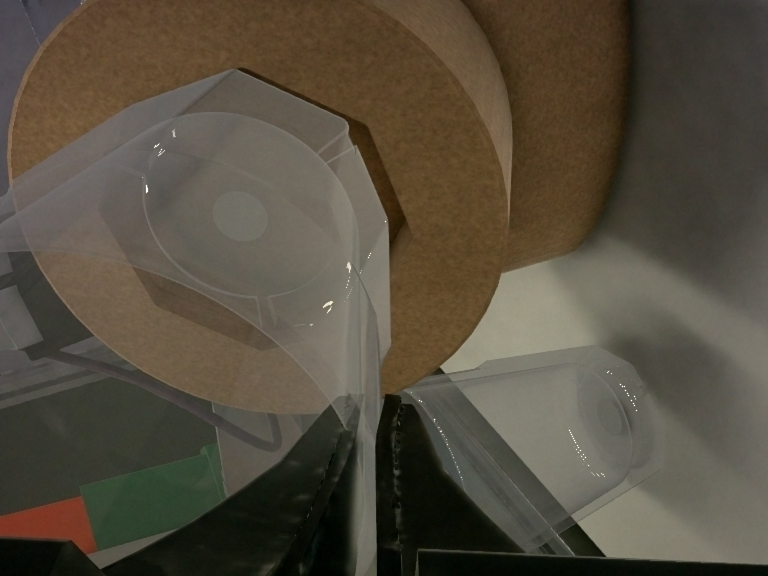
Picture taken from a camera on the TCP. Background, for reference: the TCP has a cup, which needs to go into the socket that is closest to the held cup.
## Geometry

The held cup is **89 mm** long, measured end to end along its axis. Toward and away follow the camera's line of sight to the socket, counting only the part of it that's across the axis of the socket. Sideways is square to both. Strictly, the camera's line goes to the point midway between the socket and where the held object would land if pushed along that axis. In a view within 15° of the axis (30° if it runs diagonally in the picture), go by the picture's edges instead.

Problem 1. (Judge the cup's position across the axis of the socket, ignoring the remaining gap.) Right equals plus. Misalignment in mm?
-3.2 mm
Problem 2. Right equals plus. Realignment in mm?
3.2 mm
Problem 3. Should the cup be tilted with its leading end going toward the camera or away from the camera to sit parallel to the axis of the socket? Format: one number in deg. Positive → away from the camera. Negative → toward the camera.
-1
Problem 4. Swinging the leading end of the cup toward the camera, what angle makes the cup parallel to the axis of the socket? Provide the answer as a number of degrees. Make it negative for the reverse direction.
+1
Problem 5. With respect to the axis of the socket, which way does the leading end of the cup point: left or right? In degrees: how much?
left, 1°
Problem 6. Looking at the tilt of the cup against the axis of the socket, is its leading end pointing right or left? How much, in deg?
left, 1°
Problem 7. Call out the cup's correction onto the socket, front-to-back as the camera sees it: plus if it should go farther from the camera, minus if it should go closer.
+3.9 mm
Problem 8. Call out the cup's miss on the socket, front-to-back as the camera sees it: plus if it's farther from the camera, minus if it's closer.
-3.9 mm
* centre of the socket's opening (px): (252, 222)
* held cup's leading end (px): (244, 208)
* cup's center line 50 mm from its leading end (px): (178, 334)
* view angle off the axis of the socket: 33°
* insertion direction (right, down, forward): [0.13, -0.55, 0.83]
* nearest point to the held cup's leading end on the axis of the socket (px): (250, 227)
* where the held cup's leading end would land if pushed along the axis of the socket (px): (246, 204)
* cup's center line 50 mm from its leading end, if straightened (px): (173, 338)
